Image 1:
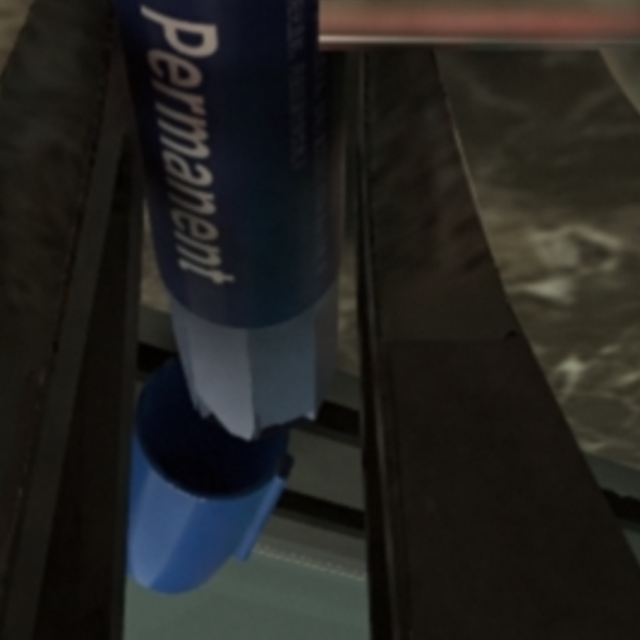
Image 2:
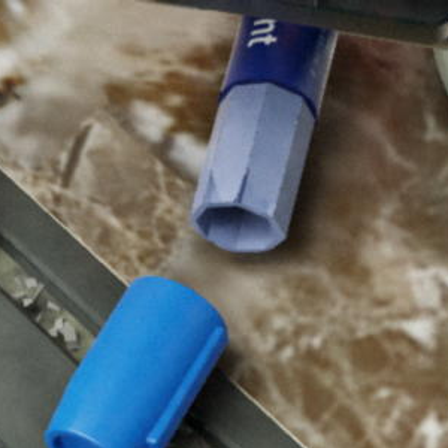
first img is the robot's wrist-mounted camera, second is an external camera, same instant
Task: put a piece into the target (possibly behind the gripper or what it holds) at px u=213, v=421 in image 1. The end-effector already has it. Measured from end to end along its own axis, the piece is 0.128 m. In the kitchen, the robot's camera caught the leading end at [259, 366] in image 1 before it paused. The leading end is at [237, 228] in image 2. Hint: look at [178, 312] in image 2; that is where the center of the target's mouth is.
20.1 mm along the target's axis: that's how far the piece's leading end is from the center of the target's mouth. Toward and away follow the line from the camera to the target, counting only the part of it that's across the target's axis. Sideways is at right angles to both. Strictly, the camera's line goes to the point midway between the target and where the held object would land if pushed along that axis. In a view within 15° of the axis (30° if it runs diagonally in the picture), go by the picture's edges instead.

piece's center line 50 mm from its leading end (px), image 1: [240, 112]
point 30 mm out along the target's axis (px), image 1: [261, 298]
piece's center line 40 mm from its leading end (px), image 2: [281, 61]
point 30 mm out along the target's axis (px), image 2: [250, 195]
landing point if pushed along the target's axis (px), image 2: [188, 308]
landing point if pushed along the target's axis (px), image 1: [226, 444]

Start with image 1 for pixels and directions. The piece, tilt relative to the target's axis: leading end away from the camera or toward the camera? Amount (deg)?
away, 8 degrees

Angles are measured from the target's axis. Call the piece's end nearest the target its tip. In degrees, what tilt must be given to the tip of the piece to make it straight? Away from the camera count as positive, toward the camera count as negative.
-8°

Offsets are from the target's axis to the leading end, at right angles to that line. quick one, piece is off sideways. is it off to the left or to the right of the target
to the right

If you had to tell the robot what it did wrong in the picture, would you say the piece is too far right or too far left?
I'd say it's too far right.

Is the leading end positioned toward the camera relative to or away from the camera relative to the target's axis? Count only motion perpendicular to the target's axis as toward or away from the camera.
toward

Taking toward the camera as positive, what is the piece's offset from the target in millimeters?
2.1 mm
